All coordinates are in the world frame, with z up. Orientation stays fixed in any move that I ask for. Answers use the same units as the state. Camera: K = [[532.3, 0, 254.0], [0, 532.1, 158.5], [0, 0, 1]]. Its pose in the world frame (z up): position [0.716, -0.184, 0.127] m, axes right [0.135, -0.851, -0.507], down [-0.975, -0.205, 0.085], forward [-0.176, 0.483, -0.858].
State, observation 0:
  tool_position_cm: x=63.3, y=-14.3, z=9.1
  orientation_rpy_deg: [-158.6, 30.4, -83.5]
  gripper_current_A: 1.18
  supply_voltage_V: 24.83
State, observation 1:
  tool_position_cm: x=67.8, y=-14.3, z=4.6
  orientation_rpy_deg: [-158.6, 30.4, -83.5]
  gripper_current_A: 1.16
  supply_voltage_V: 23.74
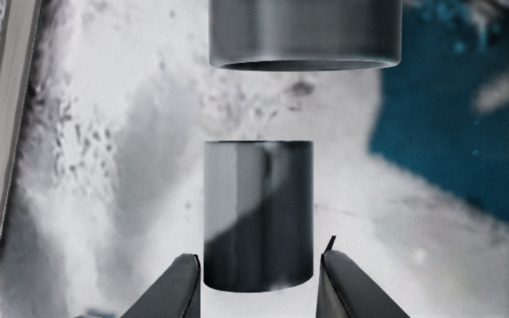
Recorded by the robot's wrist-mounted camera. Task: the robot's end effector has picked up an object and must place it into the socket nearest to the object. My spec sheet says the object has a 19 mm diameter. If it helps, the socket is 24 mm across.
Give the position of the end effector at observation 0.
x=63.3, y=-14.3, z=9.1
